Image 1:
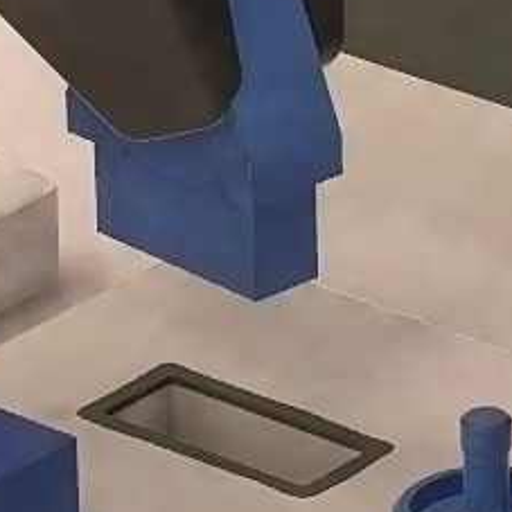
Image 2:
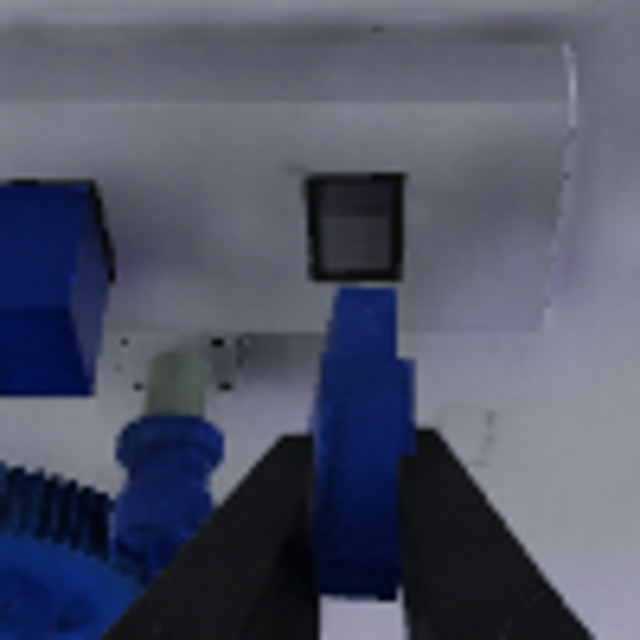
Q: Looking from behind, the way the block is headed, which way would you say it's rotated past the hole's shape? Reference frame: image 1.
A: Clockwise.

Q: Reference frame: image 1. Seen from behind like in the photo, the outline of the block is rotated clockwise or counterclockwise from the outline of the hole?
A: clockwise

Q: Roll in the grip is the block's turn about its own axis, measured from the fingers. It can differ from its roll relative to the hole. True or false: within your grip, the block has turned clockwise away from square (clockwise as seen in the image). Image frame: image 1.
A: True

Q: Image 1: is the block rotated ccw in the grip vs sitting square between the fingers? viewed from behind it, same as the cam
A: no

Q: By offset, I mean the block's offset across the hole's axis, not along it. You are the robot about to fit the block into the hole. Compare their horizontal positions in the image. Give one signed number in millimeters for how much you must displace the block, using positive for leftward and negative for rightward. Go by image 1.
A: -2.1 mm

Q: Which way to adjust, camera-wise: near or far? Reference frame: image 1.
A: Near.

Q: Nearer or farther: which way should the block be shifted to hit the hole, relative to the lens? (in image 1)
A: Nearer

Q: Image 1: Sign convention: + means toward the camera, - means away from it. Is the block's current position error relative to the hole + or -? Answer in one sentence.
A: The error is -.
